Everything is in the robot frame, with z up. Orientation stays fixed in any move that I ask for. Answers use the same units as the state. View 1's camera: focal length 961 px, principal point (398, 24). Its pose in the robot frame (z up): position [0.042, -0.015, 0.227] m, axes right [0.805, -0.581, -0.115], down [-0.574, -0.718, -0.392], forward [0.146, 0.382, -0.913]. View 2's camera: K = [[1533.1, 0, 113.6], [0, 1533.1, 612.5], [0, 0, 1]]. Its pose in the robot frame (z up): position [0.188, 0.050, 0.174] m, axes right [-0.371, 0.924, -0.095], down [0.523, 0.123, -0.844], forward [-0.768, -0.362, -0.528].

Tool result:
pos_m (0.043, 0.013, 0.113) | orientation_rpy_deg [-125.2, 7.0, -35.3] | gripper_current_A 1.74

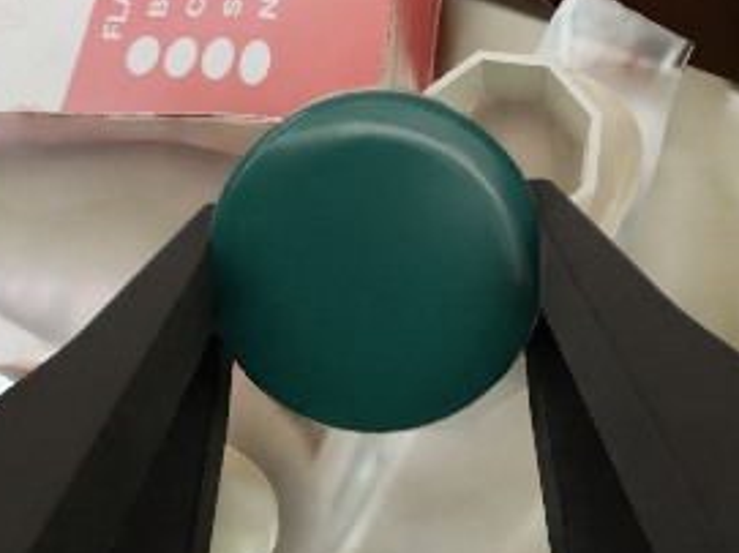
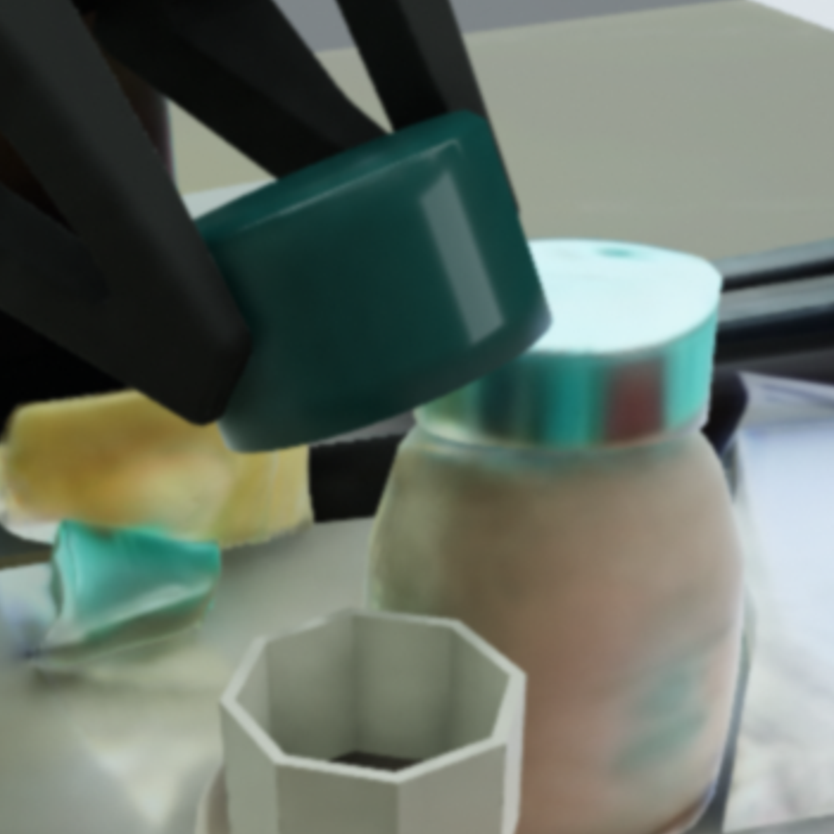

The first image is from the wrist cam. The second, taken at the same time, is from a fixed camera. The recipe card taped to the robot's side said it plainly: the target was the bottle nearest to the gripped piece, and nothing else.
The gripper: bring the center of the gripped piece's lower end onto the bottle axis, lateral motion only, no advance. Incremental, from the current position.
(0.024, 0.004, 0.000)
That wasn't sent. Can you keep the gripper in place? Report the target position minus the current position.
(0.000, 0.000, 0.000)
